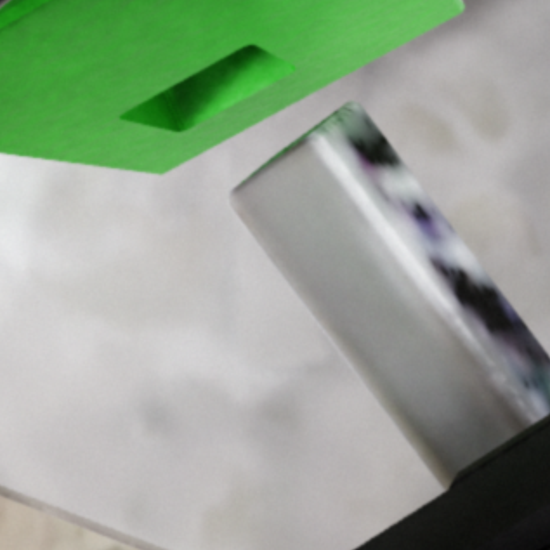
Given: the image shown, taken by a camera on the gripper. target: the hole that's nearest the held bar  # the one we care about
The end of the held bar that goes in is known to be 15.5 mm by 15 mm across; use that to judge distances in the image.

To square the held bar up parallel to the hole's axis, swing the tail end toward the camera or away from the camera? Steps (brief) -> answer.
If it were straight, the held bar would be seen about 78° from end-on
It's seen about 92° from end-on
Its tail end leans 92 - 78 = 14° away from the camera, so its leading end points toward the camera
Answer: toward
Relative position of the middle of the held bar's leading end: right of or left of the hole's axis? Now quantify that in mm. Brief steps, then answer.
Leading end at (290, 145), hole at (213, 91)
Gap along the axis ≈ 8.3 mm
Pushed straight in, it lands at (261, 82)
Its miss has a component of 47.2 px right
Scale that way ≈ 8.74 px/mm
Offset = 47.2 / 8.74 = 5.4 mm
Answer: right, 5.4 mm
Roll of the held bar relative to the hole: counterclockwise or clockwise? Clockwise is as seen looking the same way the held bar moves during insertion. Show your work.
Across its leading end, its midline runs from (245, 177) to (337, 110)
Matched to the hole, that would run from (240, 181) to (341, 107)
So it's rolled about 15° counterclockwise
Answer: counterclockwise
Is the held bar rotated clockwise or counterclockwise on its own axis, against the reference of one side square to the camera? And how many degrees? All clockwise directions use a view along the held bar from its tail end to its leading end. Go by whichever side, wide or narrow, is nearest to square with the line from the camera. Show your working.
Across its leading end, its midline runs from (245, 177) to (337, 110)
Square to the camera, that would run from (239, 183) to (341, 106)
So it's rolled about 28° counterclockwise
Answer: counterclockwise, 28°
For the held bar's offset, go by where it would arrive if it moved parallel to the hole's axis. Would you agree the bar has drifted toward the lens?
No
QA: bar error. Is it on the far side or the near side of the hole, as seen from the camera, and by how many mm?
Far side, 4.8 mm
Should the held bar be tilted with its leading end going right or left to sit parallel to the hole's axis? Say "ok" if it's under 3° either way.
right
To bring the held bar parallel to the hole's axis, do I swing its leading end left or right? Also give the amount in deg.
right, 12°
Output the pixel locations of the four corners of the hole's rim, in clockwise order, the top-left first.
(115, 117), (250, 42), (300, 68), (181, 133)
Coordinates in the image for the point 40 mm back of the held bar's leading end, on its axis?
(494, 412)
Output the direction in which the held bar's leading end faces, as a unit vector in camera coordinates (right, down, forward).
[-0.60, -0.80, -0.07]
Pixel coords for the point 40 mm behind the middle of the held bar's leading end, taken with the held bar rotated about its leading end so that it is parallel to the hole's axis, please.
(443, 468)
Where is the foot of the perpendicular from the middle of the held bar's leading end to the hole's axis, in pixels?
(243, 157)
